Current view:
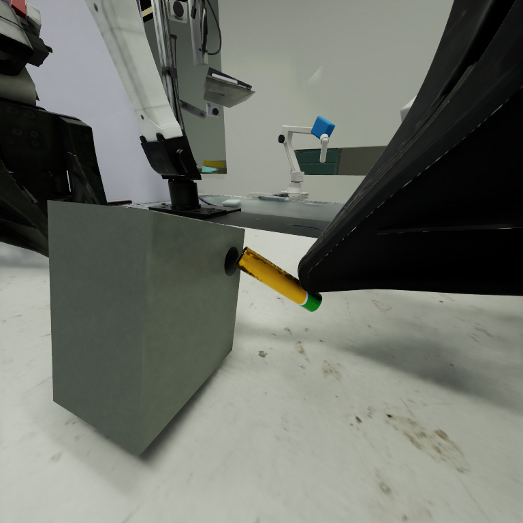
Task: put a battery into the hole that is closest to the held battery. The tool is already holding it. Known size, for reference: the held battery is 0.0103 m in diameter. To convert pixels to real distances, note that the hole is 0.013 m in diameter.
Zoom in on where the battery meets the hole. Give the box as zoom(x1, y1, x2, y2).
zoom(200, 220, 330, 350)
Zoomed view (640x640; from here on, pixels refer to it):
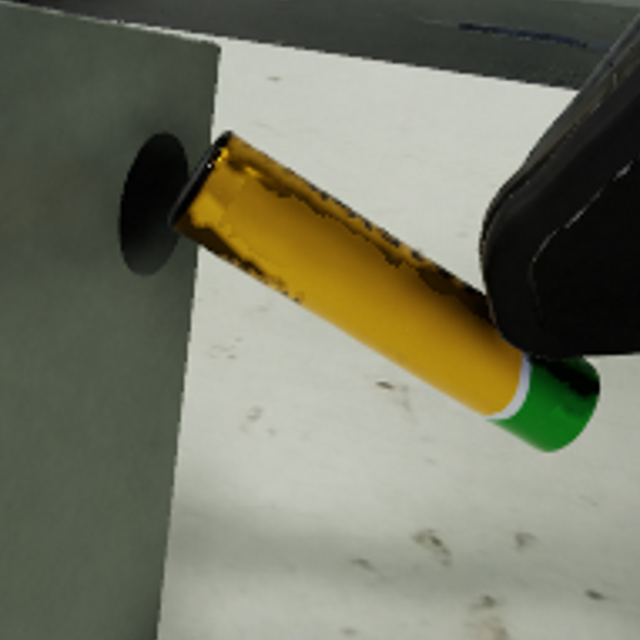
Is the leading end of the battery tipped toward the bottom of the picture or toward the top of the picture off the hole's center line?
Up
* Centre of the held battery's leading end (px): (194,175)
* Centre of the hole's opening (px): (156,204)
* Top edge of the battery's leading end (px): (225,127)
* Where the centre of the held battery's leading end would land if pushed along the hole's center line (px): (166,171)
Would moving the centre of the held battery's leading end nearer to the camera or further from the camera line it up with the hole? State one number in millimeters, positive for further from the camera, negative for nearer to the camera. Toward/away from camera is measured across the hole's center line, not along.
-0.9
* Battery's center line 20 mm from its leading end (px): (377,290)
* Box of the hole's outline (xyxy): [118, 132, 189, 276]
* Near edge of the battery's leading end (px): (193,186)
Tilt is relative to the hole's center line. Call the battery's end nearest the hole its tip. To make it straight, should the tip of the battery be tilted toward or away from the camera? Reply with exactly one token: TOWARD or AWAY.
AWAY
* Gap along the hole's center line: 2.7 mm
